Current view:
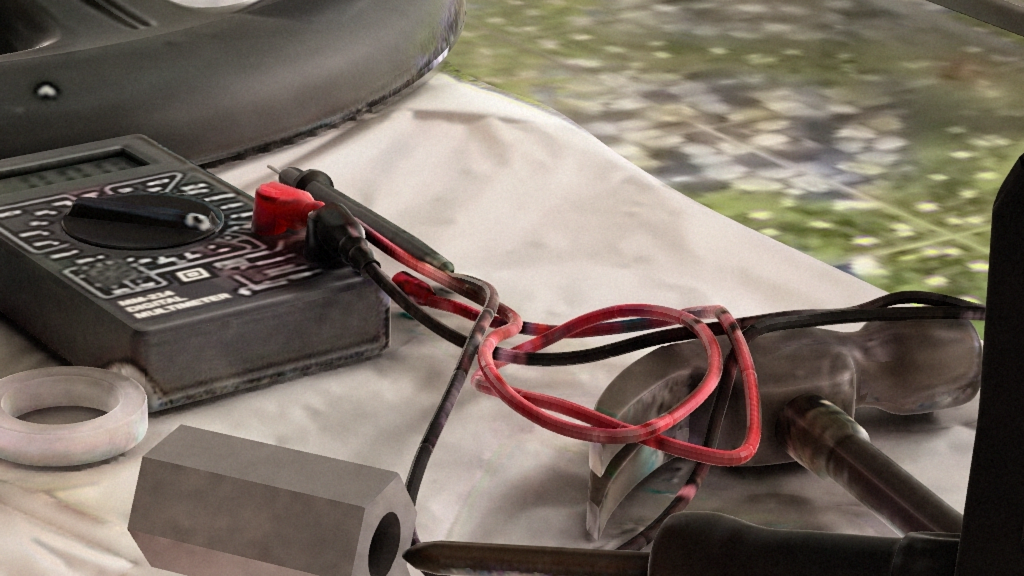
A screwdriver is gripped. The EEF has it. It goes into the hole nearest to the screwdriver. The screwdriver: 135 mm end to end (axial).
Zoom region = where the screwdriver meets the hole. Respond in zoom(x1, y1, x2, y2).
zoom(330, 336, 570, 576)
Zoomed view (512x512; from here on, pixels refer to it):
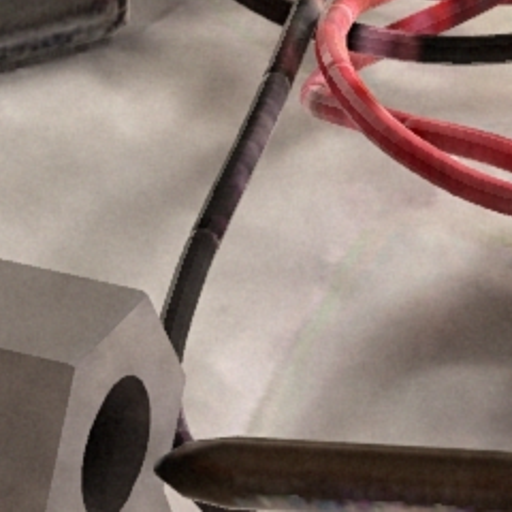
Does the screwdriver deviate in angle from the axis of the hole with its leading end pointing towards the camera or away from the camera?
away
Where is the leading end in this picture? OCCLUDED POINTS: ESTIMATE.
(157, 467)
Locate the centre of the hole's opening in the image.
(116, 449)
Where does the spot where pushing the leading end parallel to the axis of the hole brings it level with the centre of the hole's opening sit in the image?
(140, 463)
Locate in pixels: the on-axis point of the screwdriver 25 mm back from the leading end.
(427, 488)
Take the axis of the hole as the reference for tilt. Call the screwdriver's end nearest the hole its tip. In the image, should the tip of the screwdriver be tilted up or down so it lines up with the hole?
up
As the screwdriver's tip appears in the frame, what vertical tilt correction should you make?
Tip tilted up
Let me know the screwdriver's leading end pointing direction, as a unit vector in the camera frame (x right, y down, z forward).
[-0.89, -0.02, 0.45]
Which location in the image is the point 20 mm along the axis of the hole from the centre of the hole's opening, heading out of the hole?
(336, 500)
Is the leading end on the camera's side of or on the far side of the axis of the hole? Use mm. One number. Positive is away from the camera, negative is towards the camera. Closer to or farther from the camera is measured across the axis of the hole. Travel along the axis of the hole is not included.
+5.6
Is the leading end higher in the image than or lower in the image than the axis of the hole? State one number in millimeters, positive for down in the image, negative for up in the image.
+0.7
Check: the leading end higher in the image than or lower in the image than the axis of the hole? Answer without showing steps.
lower
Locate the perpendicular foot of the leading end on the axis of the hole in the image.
(133, 453)
